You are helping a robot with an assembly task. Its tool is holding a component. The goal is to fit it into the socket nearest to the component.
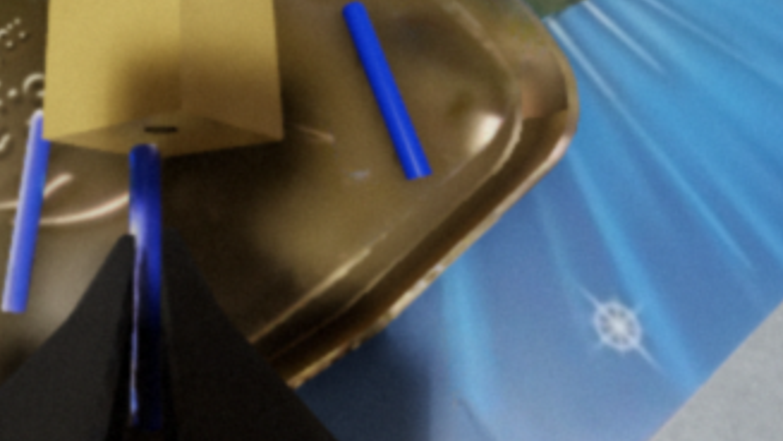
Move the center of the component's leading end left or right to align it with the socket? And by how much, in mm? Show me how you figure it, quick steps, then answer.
Leading end at [144, 144], socket at [161, 129]
Gap along the axis ≈ 4.0 mm
Pushed straight in, it lands at [144, 126]
Its miss has a component of 16.5 px left
Scale that way ≈ 4.45 px/mm
Offset = 16.5 / 4.45 = 3.7 mm
So: 3.7 mm right

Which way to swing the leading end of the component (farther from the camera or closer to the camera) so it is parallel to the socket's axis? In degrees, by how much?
9° farther
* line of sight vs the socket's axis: 78°
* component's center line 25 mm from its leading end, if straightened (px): [145, 264]
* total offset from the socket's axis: 5.3 mm
